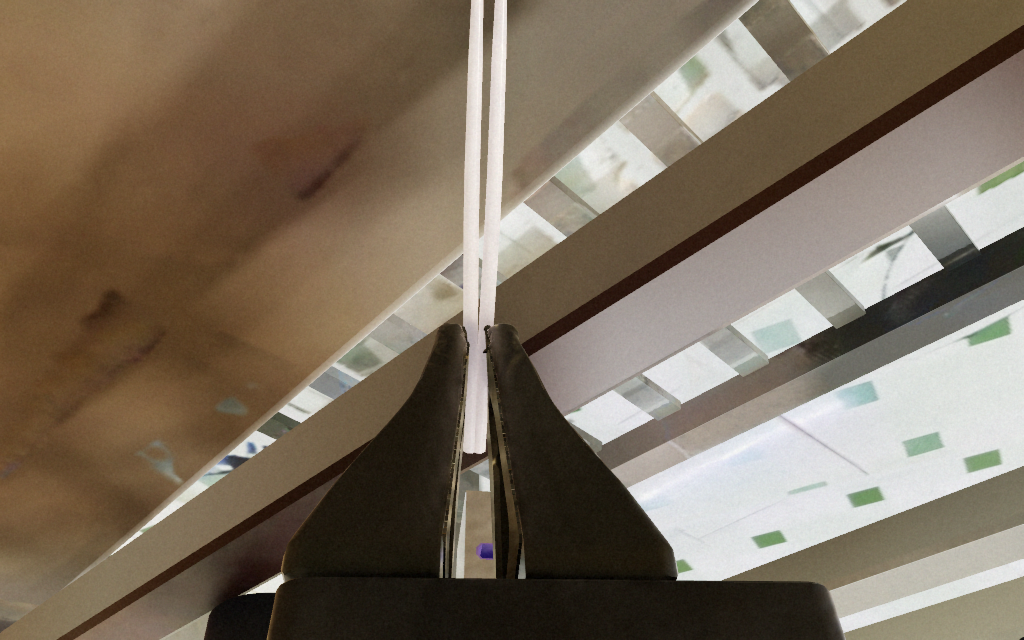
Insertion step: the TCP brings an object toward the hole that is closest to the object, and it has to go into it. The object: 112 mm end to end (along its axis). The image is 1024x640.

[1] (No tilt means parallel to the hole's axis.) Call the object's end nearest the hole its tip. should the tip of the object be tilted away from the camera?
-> yes
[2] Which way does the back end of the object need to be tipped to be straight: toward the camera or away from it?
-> The back end needs to be tipped toward the camera.
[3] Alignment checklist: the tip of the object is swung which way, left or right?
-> right
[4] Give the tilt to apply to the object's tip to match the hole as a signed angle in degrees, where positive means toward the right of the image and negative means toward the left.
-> -7°
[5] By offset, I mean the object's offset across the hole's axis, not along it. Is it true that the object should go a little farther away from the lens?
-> Yes
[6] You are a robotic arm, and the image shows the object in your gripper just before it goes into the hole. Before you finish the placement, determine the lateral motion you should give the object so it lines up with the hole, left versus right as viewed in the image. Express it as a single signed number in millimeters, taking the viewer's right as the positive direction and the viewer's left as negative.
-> +8 mm
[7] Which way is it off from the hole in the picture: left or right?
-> Left
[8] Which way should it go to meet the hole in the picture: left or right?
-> Right
